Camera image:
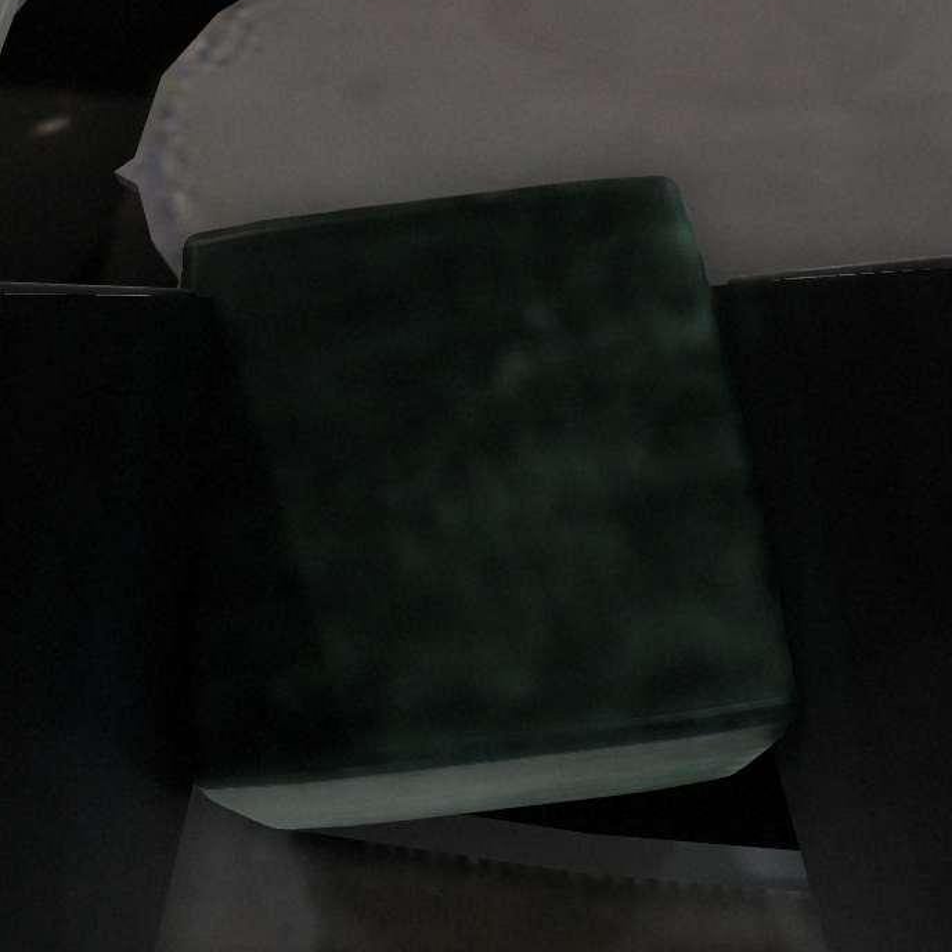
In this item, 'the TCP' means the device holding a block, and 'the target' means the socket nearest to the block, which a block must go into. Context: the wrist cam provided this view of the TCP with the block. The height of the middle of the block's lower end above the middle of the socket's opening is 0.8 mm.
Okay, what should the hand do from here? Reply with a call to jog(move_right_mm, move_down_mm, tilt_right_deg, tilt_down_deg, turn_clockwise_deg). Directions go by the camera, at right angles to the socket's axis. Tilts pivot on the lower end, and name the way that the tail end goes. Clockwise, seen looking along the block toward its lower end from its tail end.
jog(7.6, 1.0, 0, -2, 11)
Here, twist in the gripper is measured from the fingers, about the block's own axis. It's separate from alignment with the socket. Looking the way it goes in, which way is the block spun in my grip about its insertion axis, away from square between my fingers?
Counterclockwise
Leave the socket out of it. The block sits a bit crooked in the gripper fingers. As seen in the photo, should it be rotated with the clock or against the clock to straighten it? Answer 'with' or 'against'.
with
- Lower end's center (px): (473, 572)
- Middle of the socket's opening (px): (584, 587)
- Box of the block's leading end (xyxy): [254, 347, 736, 837]
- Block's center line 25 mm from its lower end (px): (461, 466)
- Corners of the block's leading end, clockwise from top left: (254, 395), (643, 347), (736, 783), (273, 837)
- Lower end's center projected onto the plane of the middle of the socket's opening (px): (474, 575)
